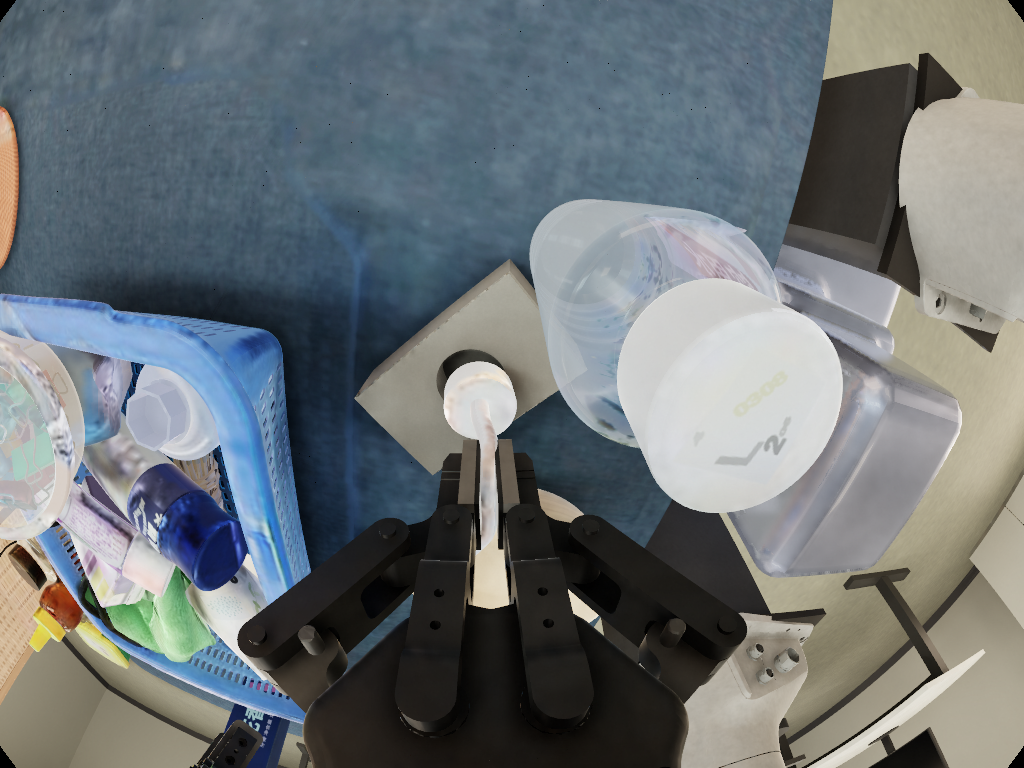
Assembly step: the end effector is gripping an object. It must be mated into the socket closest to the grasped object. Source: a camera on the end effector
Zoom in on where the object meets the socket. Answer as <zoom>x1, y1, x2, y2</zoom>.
<zoom>400, 320, 580, 500</zoom>
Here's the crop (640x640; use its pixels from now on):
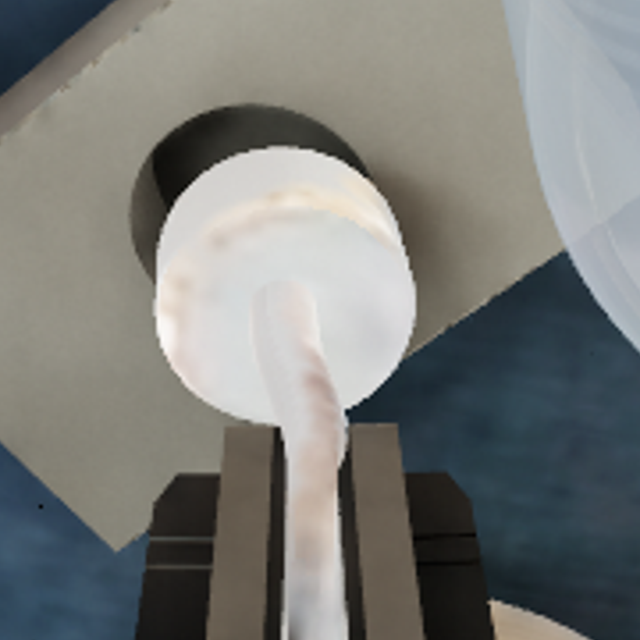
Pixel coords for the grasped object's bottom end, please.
(279, 255)
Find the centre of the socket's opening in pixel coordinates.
(254, 223)
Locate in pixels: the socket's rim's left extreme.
(129, 202)
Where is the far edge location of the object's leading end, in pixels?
(262, 358)
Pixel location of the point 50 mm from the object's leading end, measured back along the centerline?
(304, 478)
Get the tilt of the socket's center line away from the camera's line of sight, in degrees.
26°
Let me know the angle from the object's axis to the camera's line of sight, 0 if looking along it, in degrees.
26°
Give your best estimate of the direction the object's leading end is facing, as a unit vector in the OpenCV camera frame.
[-0.12, -0.42, 0.90]
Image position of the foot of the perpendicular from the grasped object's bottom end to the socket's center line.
(253, 231)
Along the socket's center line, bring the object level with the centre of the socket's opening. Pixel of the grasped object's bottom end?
(280, 246)
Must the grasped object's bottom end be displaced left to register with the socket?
Yes
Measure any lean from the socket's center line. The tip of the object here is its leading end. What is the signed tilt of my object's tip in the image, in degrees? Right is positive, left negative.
-6°
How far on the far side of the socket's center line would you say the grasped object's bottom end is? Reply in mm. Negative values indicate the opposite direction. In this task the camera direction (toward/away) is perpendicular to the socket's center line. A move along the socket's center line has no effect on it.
2.7
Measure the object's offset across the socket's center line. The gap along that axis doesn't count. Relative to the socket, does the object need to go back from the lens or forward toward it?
Forward toward the lens, 2.7 mm.
